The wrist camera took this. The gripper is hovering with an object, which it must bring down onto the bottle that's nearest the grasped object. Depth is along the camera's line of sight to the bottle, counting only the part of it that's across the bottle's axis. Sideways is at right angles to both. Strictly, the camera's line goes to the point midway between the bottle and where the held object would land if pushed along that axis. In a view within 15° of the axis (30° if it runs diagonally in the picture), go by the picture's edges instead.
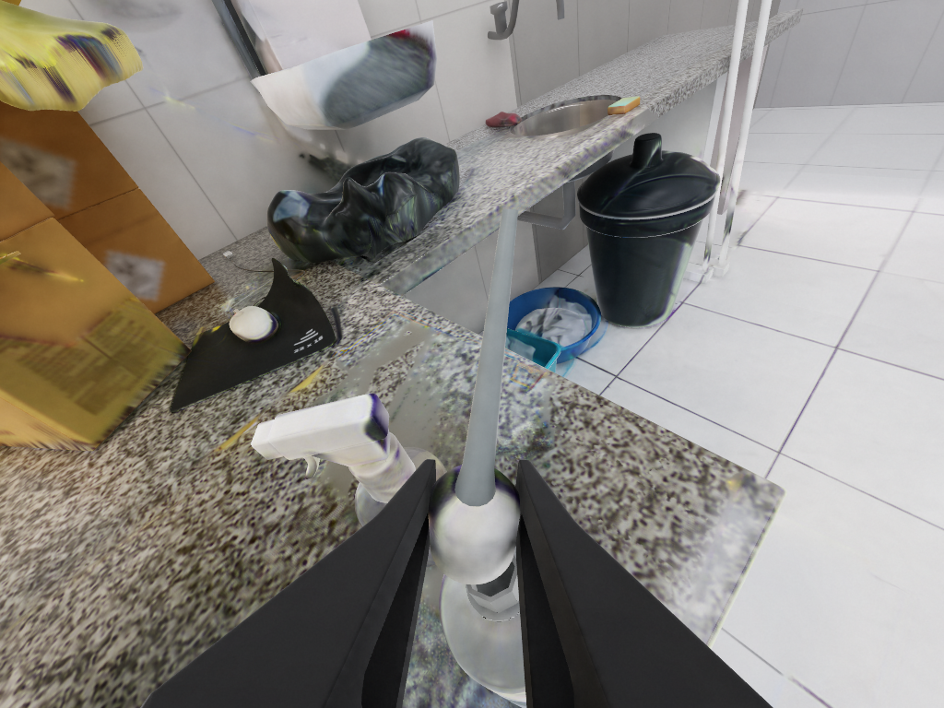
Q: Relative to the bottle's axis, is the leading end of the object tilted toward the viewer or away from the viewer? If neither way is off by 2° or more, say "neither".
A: Toward

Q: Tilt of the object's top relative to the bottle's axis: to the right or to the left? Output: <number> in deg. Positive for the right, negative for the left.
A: 18

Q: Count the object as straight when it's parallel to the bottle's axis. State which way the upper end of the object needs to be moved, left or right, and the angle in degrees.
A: Left, 18 degrees

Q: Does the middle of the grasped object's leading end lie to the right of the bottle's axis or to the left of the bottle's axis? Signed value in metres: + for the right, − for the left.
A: -0.0004
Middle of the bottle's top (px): (489, 567)
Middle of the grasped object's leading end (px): (472, 540)
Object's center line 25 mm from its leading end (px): (475, 484)
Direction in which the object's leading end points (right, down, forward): [-0.03, 0.85, 0.53]
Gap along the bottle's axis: 0.0260 m
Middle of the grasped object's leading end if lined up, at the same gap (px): (473, 538)
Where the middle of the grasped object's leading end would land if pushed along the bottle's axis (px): (489, 568)
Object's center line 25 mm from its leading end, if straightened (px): (450, 502)
